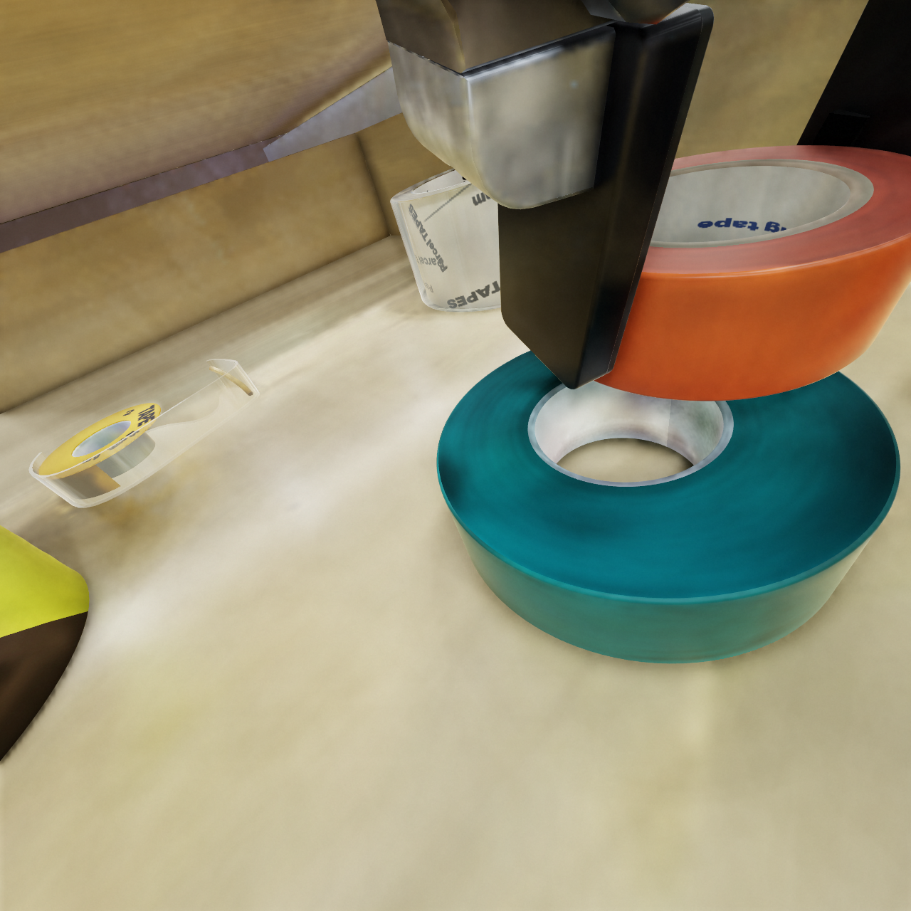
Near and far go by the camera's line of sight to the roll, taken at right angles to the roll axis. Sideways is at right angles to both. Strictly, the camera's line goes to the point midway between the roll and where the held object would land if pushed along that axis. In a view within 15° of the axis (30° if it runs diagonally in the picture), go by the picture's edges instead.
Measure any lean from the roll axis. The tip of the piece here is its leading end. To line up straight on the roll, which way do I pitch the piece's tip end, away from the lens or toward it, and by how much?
Toward the lens, 3°
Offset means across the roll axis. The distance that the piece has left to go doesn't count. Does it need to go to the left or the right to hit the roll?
left
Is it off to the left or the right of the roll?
right
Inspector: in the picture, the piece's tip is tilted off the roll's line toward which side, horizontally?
Left
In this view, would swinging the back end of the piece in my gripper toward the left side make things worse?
No
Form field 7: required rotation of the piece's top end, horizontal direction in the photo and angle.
Left, 5°
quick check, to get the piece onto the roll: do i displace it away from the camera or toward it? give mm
toward the camera, 17.8 mm
